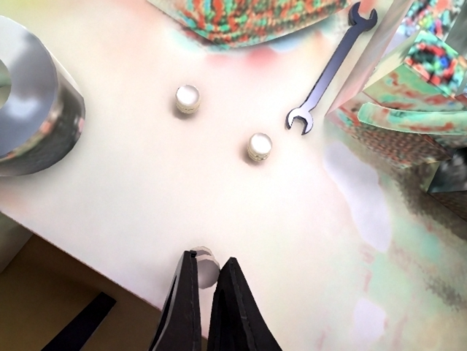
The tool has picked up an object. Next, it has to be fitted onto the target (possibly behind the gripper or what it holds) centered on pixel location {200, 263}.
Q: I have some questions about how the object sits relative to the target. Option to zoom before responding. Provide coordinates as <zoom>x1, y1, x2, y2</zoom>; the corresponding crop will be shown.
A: <zoom>130, 220, 230, 320</zoom>
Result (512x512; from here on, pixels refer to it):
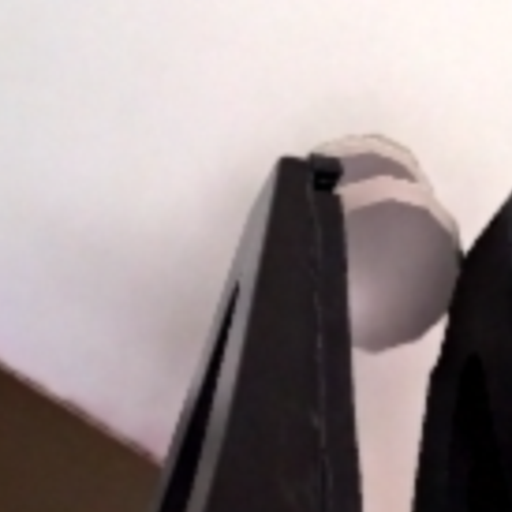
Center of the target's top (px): [362, 220]
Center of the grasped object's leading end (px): [374, 256]
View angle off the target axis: 11.4°
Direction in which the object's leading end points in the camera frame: [-0.29, -0.05, 0.96]
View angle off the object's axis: 24.2°
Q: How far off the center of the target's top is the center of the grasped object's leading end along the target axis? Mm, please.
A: Hard to tell when looking along the axis: probably 14 to 31 mm. A side view would help.
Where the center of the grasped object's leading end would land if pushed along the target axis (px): [364, 218]
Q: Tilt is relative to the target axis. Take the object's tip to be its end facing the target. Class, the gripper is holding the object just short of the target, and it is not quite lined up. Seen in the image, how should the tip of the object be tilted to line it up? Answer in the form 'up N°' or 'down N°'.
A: down 9.5°
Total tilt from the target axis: 11.8°
